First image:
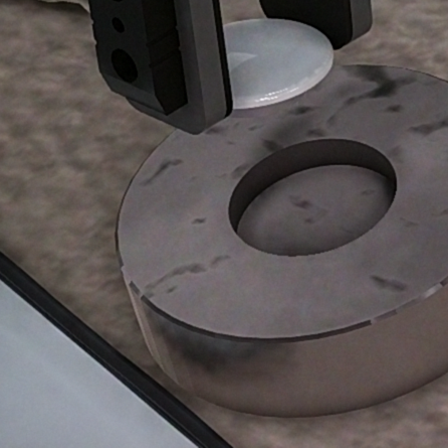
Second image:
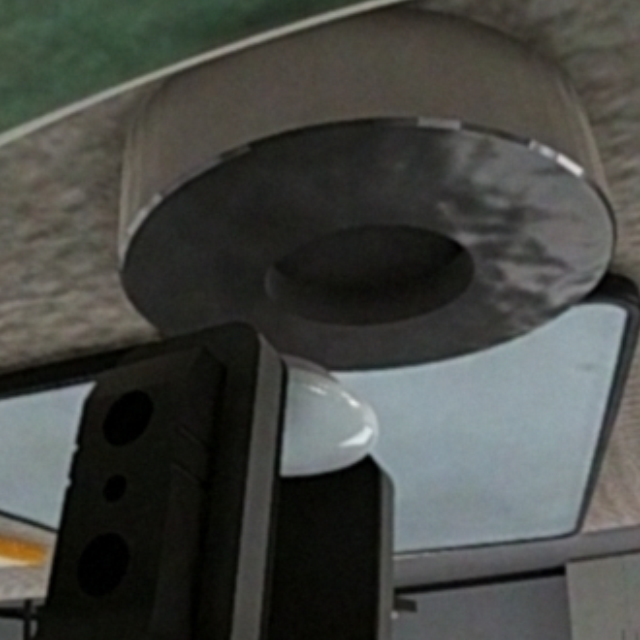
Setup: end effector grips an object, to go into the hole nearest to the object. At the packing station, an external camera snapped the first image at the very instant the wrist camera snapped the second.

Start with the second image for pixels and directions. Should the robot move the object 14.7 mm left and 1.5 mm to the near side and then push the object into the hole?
No. That move goes the wrong way. Swing the object's back end 8° right and 9° to the far side, pivoting on its leading end. Move the object 14.7 mm right and 1.5 mm to the near side. Then slide it straight in.
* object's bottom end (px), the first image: (254, 90)
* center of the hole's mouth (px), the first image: (312, 196)
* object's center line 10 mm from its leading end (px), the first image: (246, 40)
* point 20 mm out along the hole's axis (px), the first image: (287, 111)
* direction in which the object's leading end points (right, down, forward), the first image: [0.12, 0.86, 0.49]
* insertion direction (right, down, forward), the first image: [0.21, 0.74, 0.63]
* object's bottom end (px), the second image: (273, 389)
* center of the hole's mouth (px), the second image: (370, 280)
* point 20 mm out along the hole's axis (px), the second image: (382, 411)
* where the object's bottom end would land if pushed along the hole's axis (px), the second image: (269, 292)
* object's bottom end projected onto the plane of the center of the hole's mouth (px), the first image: (273, 155)
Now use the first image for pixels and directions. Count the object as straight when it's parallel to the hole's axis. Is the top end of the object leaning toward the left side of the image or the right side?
Right side
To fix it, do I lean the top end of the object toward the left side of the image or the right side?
Left side
